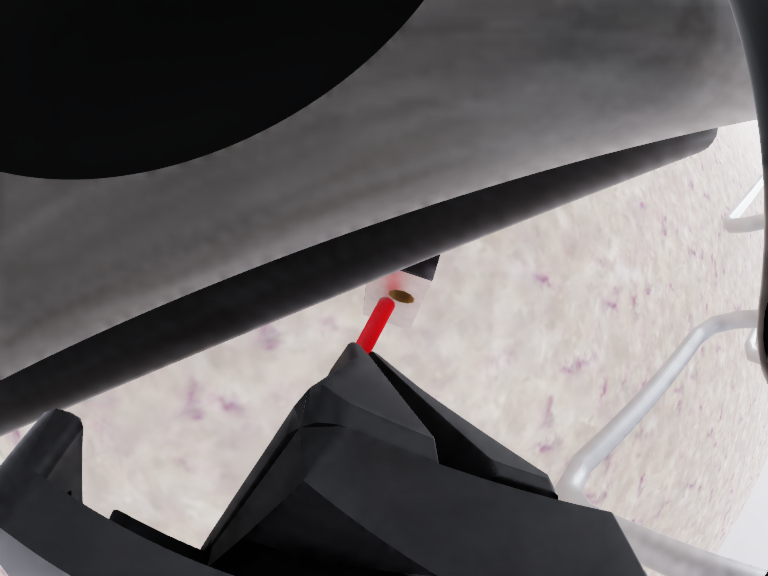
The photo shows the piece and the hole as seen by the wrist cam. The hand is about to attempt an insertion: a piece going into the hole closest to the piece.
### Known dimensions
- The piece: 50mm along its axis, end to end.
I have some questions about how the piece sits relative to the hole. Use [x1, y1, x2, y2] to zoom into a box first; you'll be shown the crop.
[360, 280, 460, 380]
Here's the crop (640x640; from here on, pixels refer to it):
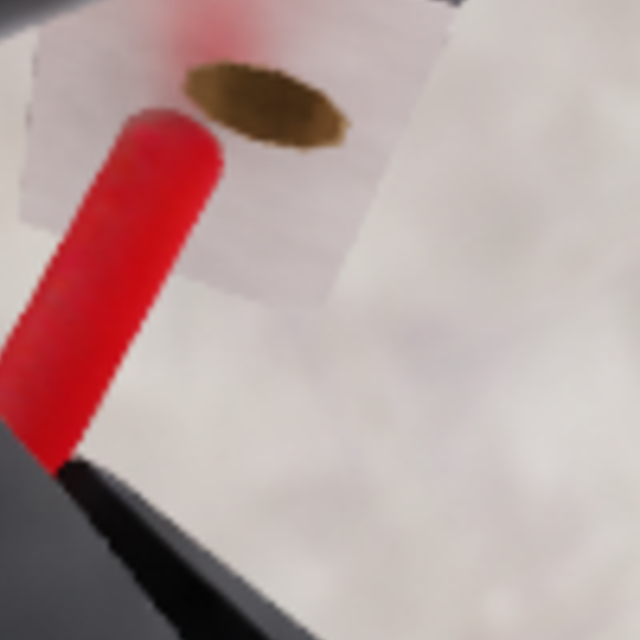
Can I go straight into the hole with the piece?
Not yet. Tilt the piece's tail end 9 degrees right and 7 degrees toward the camera, pivoting on its leading end. Move the piece 4 mm right and 3 mm toward the camera. Then push it straight in.
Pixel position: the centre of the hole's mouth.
(265, 106)
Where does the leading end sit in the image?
(188, 121)
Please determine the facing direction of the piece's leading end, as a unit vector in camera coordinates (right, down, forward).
[0.46, -0.84, 0.31]
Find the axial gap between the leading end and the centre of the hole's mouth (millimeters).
1
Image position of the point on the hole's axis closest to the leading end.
(259, 124)
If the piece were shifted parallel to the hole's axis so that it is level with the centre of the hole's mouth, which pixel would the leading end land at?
(194, 104)
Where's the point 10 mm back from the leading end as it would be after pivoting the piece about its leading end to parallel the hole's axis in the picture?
(133, 278)
